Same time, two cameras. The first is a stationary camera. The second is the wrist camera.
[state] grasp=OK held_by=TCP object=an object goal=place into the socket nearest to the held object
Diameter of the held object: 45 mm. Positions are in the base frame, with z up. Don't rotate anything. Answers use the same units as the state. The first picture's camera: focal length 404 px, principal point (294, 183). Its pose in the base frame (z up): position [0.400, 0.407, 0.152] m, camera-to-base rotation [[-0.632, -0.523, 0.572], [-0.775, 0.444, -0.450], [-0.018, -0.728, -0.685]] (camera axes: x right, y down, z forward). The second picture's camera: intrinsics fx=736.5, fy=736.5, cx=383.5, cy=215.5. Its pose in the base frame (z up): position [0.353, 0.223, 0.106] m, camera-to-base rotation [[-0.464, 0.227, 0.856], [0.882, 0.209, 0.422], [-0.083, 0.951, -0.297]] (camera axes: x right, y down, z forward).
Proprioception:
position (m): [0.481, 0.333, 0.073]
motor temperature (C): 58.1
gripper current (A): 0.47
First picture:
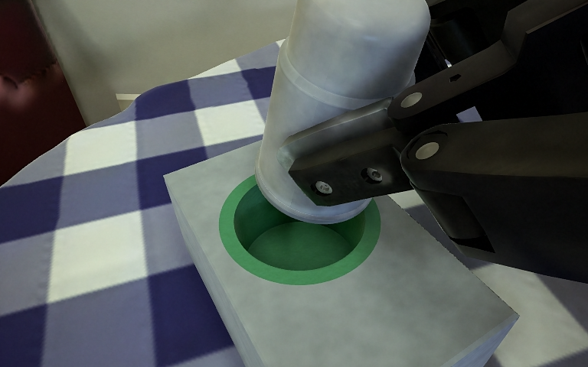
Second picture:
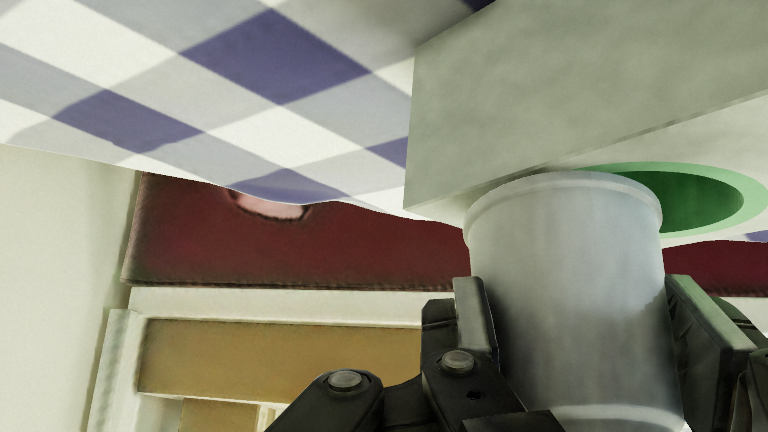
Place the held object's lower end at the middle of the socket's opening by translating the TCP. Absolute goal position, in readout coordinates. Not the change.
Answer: [0.472, 0.348, 0.068]

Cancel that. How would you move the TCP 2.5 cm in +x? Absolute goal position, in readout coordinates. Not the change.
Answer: [0.506, 0.333, 0.073]
